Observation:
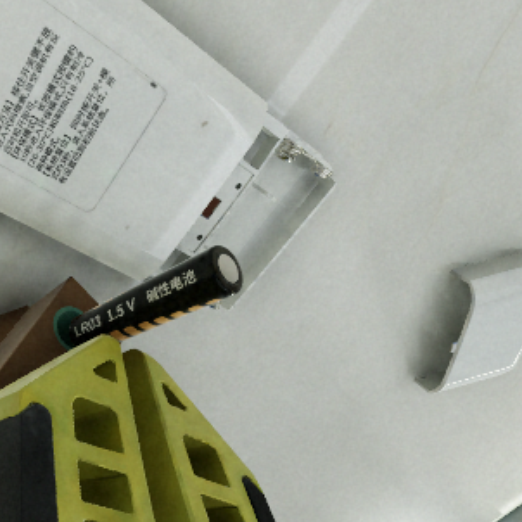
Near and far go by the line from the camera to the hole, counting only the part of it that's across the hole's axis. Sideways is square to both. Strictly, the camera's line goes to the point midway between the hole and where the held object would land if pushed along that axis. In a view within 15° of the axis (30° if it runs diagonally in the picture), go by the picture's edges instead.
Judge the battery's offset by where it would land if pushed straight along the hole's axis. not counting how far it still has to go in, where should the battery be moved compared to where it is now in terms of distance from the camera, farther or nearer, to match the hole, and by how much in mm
farther, 2.6 mm

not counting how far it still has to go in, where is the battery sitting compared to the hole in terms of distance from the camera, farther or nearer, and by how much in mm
nearer, 2.6 mm

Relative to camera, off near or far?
Near

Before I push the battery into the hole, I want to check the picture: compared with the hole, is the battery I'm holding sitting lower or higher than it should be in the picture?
lower

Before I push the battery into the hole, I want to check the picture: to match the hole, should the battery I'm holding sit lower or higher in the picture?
higher

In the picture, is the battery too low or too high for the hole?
It's too low in the picture.

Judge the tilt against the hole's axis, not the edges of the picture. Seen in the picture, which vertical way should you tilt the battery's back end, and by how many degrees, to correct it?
Up, 4°

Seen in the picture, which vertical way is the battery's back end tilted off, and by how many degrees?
Down, 4°
